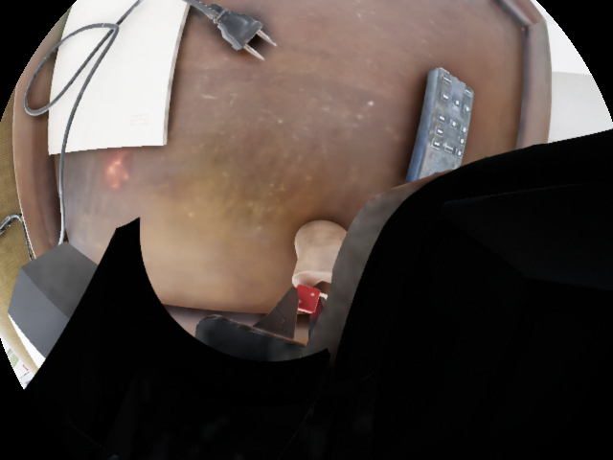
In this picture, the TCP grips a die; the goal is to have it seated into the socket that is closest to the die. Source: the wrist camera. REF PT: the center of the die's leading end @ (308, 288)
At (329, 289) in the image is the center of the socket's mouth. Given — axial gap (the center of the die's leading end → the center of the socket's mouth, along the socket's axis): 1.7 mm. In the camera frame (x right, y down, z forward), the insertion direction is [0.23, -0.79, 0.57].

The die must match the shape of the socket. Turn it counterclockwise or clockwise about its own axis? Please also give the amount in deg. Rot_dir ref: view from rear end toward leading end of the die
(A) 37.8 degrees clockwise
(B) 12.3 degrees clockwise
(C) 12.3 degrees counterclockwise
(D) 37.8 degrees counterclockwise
B

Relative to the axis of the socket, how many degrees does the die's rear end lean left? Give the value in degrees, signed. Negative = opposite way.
+2.5

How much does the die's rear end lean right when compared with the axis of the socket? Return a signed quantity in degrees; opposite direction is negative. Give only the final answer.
-2.5

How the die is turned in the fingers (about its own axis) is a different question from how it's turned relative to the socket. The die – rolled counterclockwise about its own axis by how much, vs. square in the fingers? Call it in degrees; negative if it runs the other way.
+10.8

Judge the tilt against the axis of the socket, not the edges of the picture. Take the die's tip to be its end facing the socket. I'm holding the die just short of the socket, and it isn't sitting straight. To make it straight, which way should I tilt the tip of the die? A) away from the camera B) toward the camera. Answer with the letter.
A

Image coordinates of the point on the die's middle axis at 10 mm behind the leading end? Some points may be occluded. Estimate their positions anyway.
(303, 303)

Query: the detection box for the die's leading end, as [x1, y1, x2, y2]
[296, 282, 321, 292]

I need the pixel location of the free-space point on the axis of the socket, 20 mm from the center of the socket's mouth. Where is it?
(322, 321)

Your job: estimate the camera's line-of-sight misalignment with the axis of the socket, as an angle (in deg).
69.0 degrees

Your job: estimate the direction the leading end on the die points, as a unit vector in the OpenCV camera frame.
[0.27, -0.88, 0.40]

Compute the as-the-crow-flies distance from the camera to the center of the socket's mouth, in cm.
13.6 cm
